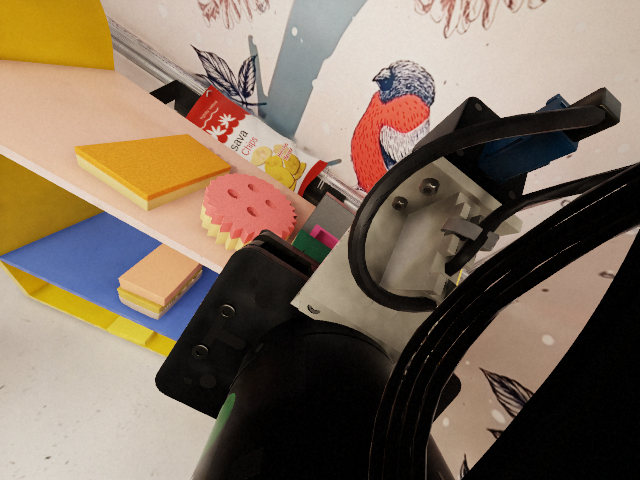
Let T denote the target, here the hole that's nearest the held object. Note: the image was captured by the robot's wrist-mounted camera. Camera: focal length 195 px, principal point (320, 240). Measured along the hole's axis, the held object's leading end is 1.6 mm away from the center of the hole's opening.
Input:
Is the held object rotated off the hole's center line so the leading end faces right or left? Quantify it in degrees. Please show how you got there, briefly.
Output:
Leading end at (319, 250)
30 mm back along its center line: (318, 260)
If it were straight, that would be at (317, 260)
The difference has a component of 1.3 px right
At about 0.92 px/mm, that's 1.3 / 0.92 = 1.4 mm
Its back end leans asin(1.4 / 30) = 3° that way, so its leading end points left
Answer: Left, 3°

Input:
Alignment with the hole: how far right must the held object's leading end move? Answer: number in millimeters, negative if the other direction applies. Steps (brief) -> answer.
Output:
Leading end at (319, 250), hole at (338, 252)
Gap along the axis ≈ 1.6 mm
Pushed straight in, it lands at (319, 250)
Its miss has a component of 18.7 px left
Scale that way ≈ 0.81 px/mm
Offset = 18.7 / 0.81 = 23.1 mm
Answer: 23.1

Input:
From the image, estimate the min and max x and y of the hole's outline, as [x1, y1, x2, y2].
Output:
[310, 229, 366, 274]

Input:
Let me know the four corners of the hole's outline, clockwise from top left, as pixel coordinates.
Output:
(320, 229), (366, 262), (354, 274), (310, 243)

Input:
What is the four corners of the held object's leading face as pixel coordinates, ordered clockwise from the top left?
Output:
(301, 228), (347, 258), (337, 271), (292, 242)

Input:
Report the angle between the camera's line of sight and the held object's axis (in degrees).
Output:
21°

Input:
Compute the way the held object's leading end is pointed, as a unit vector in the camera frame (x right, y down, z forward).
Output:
[0.05, -0.31, 0.95]
